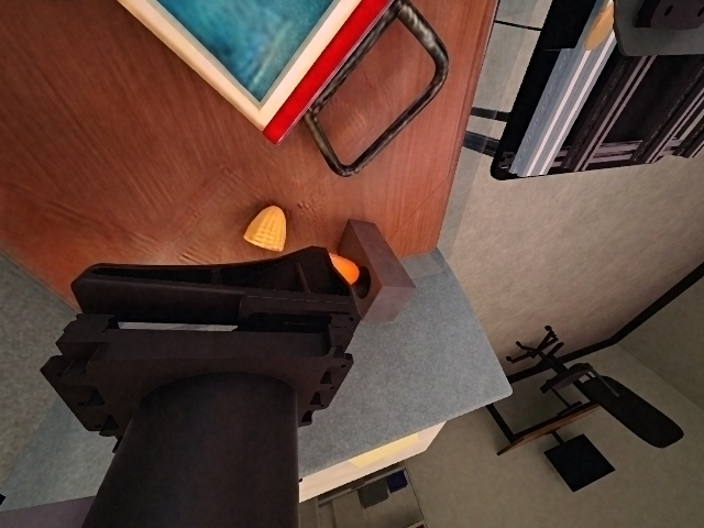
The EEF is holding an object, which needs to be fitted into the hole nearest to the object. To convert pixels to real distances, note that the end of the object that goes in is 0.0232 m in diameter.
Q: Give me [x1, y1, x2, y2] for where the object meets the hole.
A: [290, 200, 410, 320]
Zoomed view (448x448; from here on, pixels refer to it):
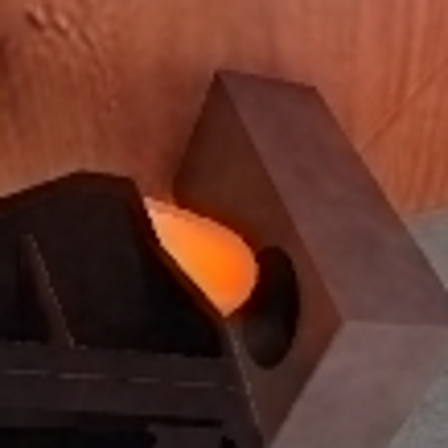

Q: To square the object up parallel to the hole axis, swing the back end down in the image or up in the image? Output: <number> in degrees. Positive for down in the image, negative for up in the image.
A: -3

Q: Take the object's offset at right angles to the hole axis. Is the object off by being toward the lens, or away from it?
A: Away from the lens, 3.7 mm.
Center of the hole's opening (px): (267, 306)
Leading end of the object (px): (252, 272)
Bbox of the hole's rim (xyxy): [240, 245, 299, 369]
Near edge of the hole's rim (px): (298, 310)
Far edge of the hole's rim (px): (240, 303)
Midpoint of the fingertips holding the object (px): (82, 249)
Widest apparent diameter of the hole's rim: 124 px
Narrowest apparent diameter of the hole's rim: 58 px
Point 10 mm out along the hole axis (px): (228, 304)
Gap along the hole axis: 2.7 mm
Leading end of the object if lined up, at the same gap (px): (257, 306)
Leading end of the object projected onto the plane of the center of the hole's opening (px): (262, 273)
